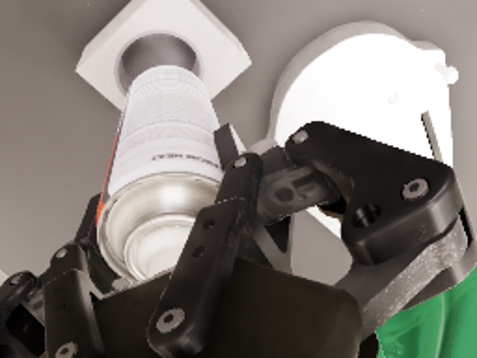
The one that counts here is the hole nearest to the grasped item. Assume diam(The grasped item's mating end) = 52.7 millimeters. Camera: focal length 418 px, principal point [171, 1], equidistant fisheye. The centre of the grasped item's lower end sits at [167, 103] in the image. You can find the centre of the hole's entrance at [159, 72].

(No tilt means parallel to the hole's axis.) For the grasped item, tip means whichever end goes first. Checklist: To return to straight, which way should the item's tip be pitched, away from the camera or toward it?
The tip should be pitched 9° toward the camera.
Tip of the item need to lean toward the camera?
Yes
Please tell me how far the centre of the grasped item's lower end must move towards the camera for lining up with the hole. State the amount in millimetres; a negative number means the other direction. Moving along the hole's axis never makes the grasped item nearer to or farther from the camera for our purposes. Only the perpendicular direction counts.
17.2
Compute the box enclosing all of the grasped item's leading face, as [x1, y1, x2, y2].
[126, 64, 207, 140]
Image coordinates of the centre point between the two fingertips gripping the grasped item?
[172, 179]
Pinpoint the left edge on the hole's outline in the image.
[118, 74]
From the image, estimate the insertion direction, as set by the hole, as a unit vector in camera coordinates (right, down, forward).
[-0.04, -0.25, 0.97]
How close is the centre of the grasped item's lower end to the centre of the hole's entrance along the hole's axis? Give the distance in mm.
Unclear from this far: probably 0 to 26 mm. A closer look would help.
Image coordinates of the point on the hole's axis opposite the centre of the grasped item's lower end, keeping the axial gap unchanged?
[159, 79]
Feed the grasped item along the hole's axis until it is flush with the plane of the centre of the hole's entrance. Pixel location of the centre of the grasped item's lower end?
[166, 95]
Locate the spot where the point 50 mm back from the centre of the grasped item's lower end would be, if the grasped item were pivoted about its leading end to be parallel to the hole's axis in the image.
[170, 147]
